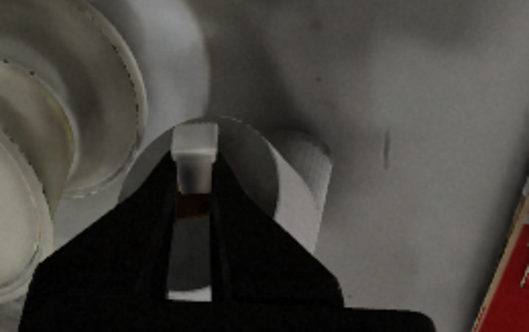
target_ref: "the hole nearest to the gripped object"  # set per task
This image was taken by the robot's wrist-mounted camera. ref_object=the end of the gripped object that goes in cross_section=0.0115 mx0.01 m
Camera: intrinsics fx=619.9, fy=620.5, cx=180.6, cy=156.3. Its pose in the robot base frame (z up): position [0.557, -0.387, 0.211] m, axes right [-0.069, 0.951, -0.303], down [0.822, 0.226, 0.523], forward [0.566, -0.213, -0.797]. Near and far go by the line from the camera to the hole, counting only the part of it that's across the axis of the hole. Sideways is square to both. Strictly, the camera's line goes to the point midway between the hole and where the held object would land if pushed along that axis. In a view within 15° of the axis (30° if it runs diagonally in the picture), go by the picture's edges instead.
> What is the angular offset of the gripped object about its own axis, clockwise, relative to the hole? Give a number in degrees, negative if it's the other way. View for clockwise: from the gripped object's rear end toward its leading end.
1
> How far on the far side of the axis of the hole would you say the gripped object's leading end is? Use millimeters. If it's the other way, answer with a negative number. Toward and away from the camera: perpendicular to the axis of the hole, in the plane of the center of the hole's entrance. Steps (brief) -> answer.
Leading end at (195, 181), hole at (191, 199)
Gap along the axis ≈ 5.6 mm
Pushed straight in, it lands at (204, 188)
Its miss has a component of 3.2 px toward the camera
Scale that way ≈ 2.58 px/mm
Offset = 3.2 / 2.58 = 1.2 mm
=> -1.2
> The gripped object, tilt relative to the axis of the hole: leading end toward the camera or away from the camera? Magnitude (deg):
Away, 19°
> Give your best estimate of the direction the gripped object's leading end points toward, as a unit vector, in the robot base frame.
[0.89, -0.03, -0.45]
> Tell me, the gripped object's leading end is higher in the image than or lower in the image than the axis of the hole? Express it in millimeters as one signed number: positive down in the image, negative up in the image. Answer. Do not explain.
-5.1
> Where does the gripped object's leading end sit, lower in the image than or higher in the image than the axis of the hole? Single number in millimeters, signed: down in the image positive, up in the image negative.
-5.1
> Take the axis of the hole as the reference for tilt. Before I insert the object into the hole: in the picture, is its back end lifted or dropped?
Lifted
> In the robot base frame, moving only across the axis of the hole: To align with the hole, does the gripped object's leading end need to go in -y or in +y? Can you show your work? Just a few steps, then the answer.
Move down in the image ≈ 5.1 mm, along [0.68, -0.38, 0.63]
Move away from the camera ≈ 1.3 mm, along [0.04, -0.84, -0.55]
y: 5.1 × -0.38 + 1.3 × -0.84 = -3.0 mm
=> -y
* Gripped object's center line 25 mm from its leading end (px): (193, 140)
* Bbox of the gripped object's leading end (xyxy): [180, 166, 211, 195]
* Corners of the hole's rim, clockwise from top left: (174, 186), (210, 179), (210, 213), (173, 219)
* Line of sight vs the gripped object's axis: 27°
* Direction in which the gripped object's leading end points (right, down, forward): [0.04, 0.49, 0.87]
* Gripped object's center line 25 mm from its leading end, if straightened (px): (152, 148)
